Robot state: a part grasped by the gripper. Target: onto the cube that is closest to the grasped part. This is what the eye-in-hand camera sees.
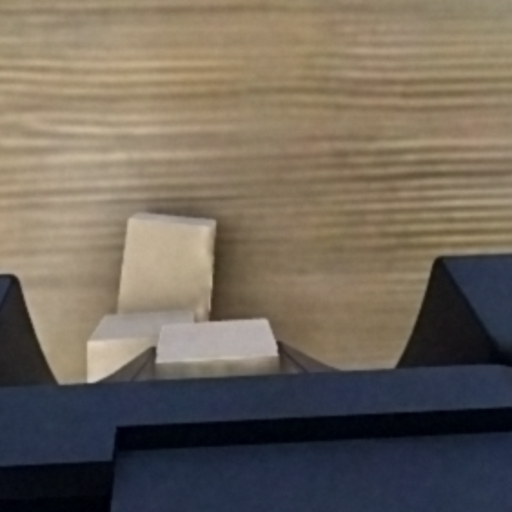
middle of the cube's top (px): [141, 398]
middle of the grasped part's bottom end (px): [217, 380]
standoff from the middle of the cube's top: 0.2 cm
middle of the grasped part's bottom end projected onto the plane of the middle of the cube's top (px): [216, 378]
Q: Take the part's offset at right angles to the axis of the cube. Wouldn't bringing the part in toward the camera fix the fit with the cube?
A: No
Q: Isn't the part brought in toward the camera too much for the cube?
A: Yes
